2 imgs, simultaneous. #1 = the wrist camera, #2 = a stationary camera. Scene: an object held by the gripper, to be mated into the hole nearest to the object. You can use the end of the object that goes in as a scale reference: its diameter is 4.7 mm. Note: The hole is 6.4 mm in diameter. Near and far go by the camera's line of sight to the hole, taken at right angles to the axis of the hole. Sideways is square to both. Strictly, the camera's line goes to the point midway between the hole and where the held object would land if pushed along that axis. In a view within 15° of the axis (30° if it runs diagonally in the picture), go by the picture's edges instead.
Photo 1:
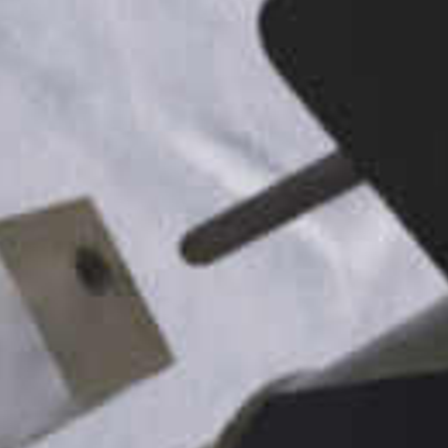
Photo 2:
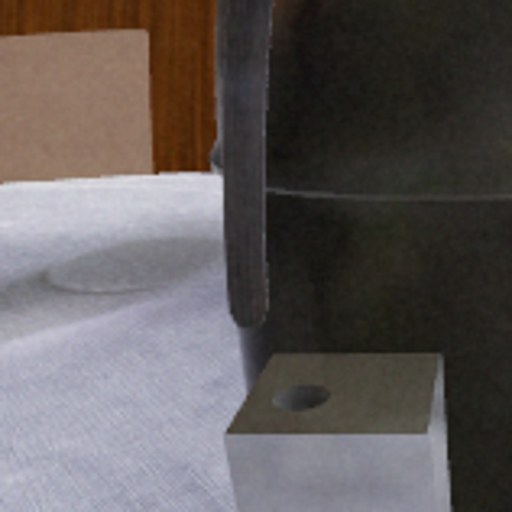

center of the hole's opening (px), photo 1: (95, 272)
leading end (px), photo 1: (187, 253)
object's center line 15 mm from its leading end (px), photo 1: (300, 193)
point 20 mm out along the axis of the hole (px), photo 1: (246, 183)
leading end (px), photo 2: (249, 323)
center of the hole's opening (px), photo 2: (301, 397)
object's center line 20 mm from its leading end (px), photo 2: (243, 133)
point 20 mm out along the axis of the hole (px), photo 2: (287, 209)
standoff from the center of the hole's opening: 7 mm
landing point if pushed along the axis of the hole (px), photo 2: (257, 386)
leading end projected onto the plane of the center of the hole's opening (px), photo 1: (133, 284)
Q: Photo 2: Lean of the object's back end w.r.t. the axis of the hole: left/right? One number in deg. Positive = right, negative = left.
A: 1
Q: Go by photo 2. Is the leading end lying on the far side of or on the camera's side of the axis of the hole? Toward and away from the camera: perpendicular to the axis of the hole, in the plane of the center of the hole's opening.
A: far side
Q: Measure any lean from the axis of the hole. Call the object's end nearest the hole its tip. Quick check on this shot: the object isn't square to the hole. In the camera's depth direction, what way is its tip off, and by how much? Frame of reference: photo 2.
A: Toward the camera, 2°
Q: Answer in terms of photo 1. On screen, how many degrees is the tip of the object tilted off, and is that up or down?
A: 2°, up
